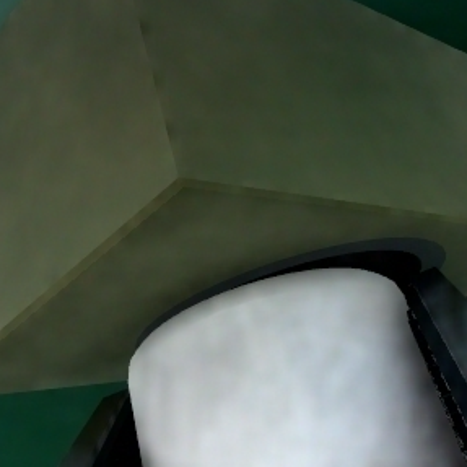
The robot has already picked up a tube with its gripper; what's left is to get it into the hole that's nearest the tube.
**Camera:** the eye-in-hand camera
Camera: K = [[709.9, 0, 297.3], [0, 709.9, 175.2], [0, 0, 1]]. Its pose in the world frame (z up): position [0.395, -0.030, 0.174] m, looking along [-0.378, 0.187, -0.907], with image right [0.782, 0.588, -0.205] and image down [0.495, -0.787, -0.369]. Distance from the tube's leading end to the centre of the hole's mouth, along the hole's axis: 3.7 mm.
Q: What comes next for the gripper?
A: Tilt the tube's back end 5 degrees farther from the camera, pivoting on its leading end. Move the tube 0.0055 m right and 0.0089 m farther from the camera. Then slide it straight in.
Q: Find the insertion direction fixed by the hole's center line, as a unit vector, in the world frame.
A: [-0.81, 0.58, 0.00]
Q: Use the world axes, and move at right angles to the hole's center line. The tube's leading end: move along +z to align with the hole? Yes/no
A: No
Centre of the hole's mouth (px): (295, 308)
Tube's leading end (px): (266, 326)
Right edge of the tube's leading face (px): (393, 286)
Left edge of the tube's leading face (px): (134, 367)
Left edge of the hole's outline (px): (165, 349)
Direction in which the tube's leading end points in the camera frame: [-0.28, -0.83, 0.49]
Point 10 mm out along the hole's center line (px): (312, 364)
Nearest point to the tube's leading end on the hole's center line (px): (301, 328)
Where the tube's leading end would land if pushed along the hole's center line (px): (260, 305)
